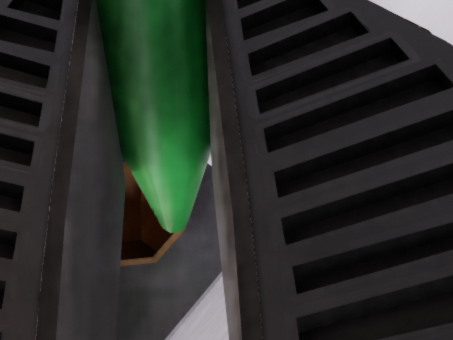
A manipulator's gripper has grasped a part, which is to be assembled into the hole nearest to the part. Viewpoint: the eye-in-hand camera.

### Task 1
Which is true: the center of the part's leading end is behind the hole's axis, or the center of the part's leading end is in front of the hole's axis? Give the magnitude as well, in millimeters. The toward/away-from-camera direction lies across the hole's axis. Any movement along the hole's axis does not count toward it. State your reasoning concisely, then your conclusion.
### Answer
Leading end at (174, 223), hole at (125, 212)
Gap along the axis ≈ 3.9 mm
Pushed straight in, it lands at (173, 238)
Its miss has a component of 25.6 px toward the viewer
Scale that way ≈ 7.47 px/mm
Offset = 25.6 / 7.47 = 3.4 mm
So: in front, 3.4 mm

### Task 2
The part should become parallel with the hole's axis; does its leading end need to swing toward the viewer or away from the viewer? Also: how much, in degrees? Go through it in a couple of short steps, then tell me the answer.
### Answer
Leading end at (174, 223)
30 mm back along its center line: (156, 45)
If it were straight, that would be at (182, 72)
The difference has a component of 27.9 px away from the viewer
At about 8.81 px/mm, that's 27.9 / 8.81 = 3.2 mm
Its tail end leans asin(3.2 / 30) = 6° that way, so its leading end points toward the viewer
So: away, 6°

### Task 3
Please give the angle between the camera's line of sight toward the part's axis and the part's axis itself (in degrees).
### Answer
34°

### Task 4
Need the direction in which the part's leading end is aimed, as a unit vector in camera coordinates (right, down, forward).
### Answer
[0.07, 0.60, 0.80]

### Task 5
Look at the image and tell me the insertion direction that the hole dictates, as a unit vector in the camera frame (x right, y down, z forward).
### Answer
[-0.01, 0.51, 0.86]

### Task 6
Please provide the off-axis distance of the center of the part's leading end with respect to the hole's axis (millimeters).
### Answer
6.7 mm
